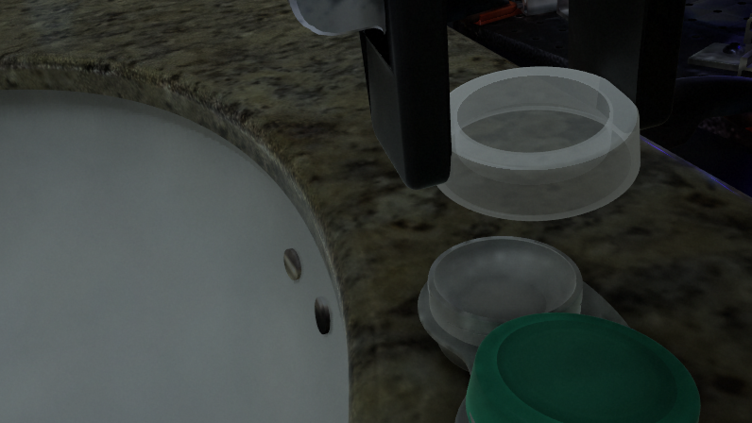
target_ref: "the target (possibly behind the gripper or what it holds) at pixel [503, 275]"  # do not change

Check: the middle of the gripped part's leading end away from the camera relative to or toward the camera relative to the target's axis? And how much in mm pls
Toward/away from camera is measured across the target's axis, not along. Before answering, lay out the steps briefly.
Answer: Lower end at [530, 159], target at [503, 275]
Gap along the axis ≈ 25.6 mm
Pushed straight on, it lands at [527, 287]
Its miss has a component of 11.3 px toward the camera
Scale that way ≈ 3.31 px/mm
Offset = 11.3 / 3.31 = 3.4 mm
Final answer: Toward, 3.4 mm
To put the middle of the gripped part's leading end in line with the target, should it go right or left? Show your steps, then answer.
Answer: Lower end at [530, 159], target at [503, 275]
Gap along the axis ≈ 25.6 mm
Pushed straight on, it lands at [527, 287]
Its miss has a component of 24.3 px right
Scale that way ≈ 5.83 px/mm
Offset = 24.3 / 5.83 = 4.2 mm
Final answer: Left
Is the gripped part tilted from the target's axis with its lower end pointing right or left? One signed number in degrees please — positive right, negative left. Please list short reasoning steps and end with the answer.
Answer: Lower end at [530, 159]
10 mm back along its center line: [531, 105]
If it were straight, that would be at [532, 101]
The difference has a component of 1.0 px left
At about 6.9 px/mm, that's 1.0 / 6.9 = 0.1 mm
Its top leans asin(0.1 / 10) = 1° that way, so its lower end points right
Final answer: 1
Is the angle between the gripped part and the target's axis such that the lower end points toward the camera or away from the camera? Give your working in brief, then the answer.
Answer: If it were straight, the gripped part would be seen about 62° from end-on
It's seen about 55° from end-on
Its top leans 62 - 55 = 7° toward the camera, so its lower end points away from the camera
Final answer: Away
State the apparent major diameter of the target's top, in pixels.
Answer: 154 px
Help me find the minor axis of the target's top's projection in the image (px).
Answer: 87 px
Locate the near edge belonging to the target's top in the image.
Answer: [501, 323]
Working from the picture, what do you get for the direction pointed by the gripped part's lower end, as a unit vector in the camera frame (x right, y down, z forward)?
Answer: [0.19, 0.78, 0.60]
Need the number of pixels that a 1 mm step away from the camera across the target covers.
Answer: 3.2
